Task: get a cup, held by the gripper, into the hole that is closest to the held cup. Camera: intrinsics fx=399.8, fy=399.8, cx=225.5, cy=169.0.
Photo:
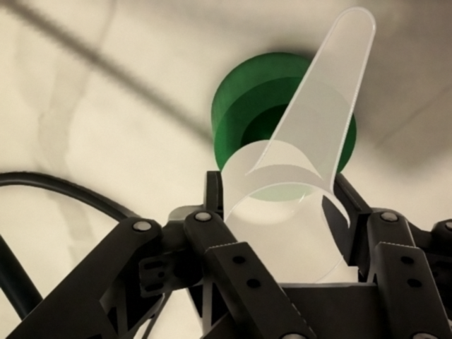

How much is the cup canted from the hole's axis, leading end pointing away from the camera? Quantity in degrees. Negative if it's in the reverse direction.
9
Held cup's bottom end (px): [265, 182]
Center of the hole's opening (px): [285, 146]
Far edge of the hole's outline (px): [296, 180]
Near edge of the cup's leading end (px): [251, 141]
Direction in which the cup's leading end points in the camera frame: [-0.05, -0.42, 0.91]
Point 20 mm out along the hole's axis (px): [294, 167]
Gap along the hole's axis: 23 mm
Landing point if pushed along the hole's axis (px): [258, 156]
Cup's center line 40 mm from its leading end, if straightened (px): [282, 242]
